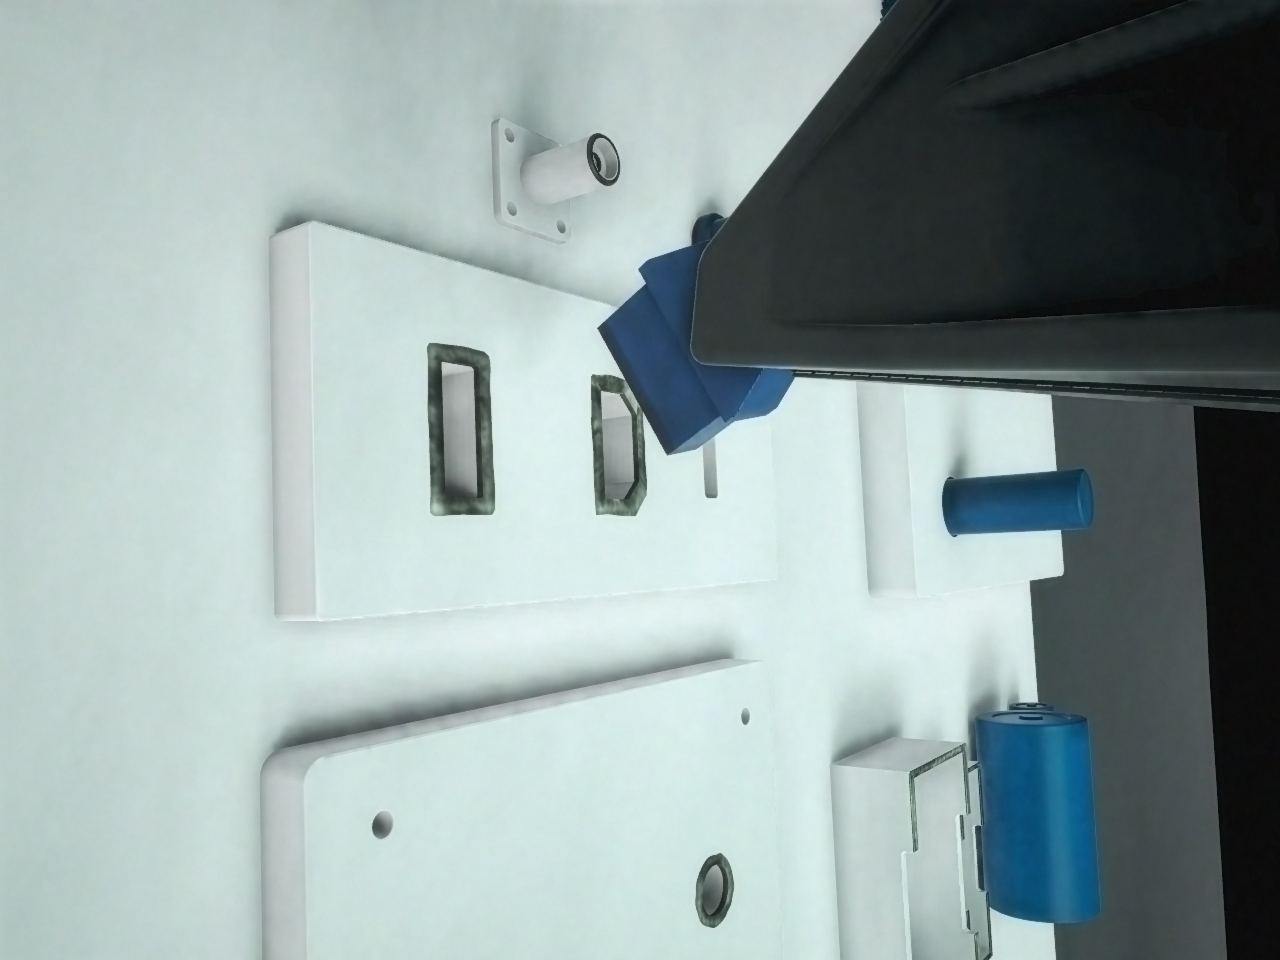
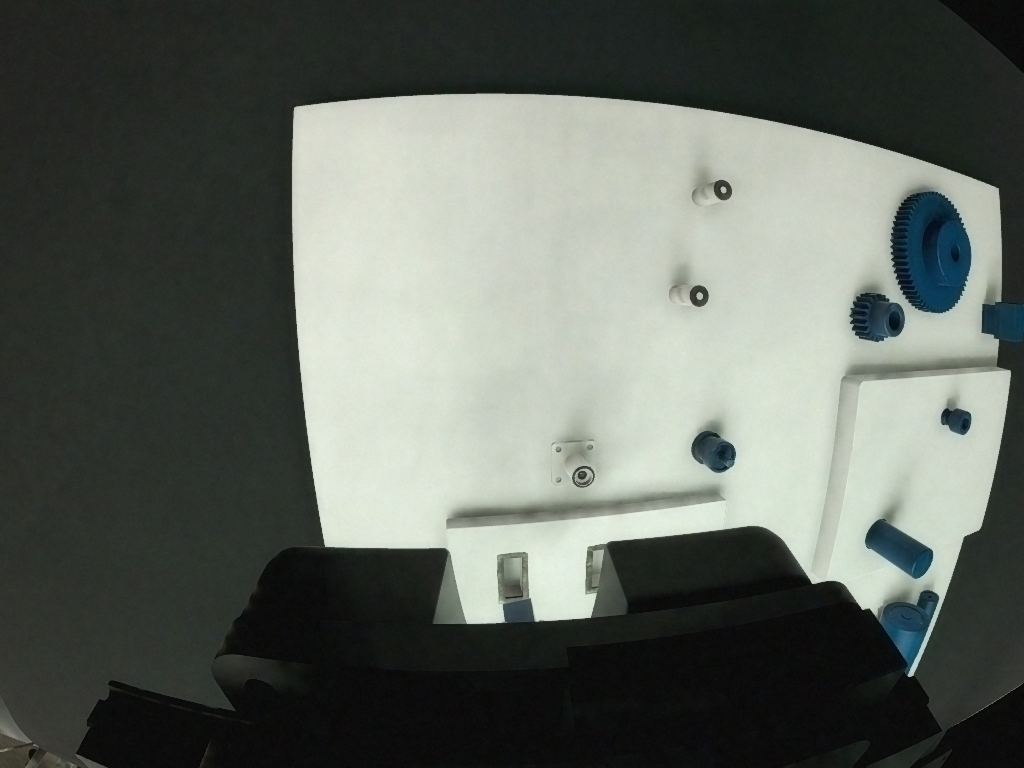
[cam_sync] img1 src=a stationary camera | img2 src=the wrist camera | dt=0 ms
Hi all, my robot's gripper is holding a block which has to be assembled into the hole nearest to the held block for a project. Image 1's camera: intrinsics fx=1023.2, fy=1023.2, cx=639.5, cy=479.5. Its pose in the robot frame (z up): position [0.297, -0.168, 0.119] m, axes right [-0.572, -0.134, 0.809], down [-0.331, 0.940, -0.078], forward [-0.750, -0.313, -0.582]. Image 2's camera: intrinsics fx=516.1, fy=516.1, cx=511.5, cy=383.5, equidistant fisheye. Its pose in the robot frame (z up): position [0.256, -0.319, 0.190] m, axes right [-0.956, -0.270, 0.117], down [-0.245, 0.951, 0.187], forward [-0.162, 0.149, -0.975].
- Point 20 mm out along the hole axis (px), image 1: x=571, y=413
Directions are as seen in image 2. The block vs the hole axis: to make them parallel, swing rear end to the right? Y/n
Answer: Yes
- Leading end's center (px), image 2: x=523, y=624
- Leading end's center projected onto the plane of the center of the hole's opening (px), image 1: x=459, y=418
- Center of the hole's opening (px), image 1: x=462, y=430
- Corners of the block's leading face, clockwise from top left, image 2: x=508, y=601, x=526, y=597, x=538, y=646, x=520, y=650
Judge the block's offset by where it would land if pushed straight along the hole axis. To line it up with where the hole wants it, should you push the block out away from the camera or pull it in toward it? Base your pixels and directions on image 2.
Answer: Push out
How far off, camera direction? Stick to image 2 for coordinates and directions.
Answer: 1.6 mm too close to the camera.
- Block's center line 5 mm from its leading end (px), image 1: x=674, y=366
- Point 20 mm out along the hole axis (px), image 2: x=520, y=607
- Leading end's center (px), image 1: x=647, y=388
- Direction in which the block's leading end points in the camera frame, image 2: [0.01, 0.23, 0.97]
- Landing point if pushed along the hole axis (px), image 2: x=512, y=575
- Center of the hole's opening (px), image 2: x=513, y=578
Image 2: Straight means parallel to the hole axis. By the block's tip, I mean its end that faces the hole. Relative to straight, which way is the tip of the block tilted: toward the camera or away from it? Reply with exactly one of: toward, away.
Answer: away
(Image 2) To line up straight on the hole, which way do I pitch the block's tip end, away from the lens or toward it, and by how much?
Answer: Toward the lens, 25°
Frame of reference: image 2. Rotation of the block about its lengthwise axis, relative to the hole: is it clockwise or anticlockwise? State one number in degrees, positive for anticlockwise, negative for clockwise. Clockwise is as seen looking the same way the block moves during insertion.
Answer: 10
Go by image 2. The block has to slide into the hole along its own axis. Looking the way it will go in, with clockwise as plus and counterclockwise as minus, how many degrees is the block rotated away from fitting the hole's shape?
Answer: -10°
